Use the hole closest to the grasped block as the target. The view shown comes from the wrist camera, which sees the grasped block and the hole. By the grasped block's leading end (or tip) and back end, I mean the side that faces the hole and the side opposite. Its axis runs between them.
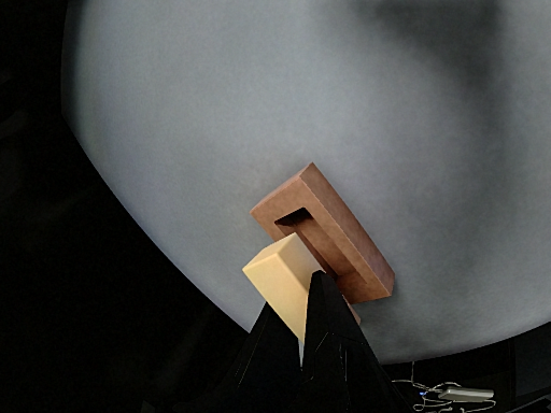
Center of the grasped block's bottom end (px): (313, 285)
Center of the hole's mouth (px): (321, 254)
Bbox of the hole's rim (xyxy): [274, 208, 366, 288]
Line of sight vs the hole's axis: 47°
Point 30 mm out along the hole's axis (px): (301, 291)
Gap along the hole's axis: 25.6 mm
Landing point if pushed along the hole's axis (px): (329, 252)

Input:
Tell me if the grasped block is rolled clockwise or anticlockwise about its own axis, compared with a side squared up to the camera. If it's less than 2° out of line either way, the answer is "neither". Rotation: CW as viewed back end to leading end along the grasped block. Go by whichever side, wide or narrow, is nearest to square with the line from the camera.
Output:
Clockwise

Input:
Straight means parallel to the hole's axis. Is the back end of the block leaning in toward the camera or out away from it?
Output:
toward

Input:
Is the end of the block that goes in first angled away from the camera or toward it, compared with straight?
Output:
away

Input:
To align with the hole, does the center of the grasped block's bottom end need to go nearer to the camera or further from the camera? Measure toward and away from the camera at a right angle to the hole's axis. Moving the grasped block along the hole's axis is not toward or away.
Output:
Further

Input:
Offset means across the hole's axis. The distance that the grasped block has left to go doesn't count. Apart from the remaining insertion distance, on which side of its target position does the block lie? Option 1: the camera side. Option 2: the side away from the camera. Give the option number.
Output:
1

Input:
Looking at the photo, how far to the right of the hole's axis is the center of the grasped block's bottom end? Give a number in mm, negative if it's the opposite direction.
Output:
3.9

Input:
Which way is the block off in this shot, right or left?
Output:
It's off to the right.

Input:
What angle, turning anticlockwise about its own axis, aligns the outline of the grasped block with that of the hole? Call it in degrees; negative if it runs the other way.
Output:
-1
